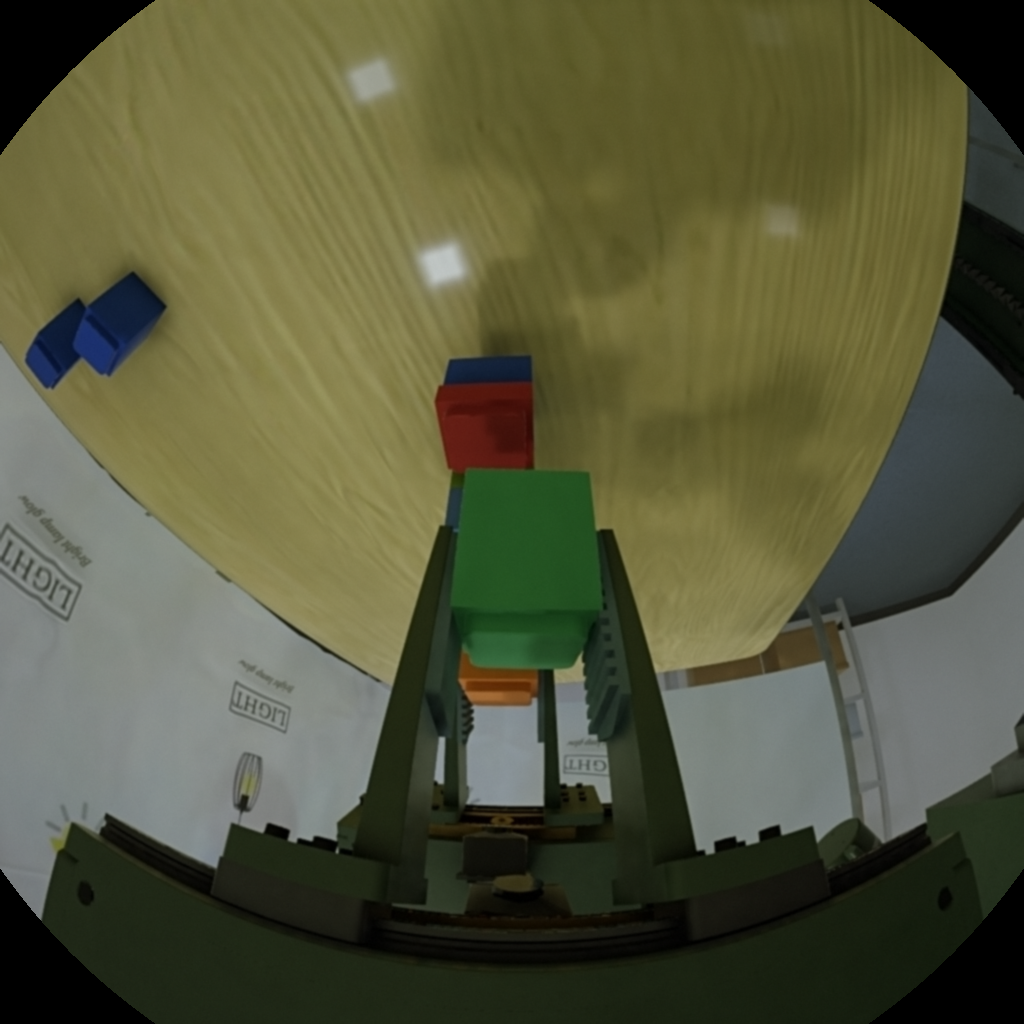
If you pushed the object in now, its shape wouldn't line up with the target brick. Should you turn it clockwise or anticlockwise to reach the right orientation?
Turn it anticlockwise.

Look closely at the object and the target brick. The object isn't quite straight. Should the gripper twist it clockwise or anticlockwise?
anticlockwise

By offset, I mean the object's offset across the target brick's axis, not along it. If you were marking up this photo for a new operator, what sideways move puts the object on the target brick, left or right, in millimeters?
Left, 13 mm

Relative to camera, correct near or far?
Far

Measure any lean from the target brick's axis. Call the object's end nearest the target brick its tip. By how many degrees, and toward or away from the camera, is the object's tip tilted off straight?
2 degrees, toward the camera.
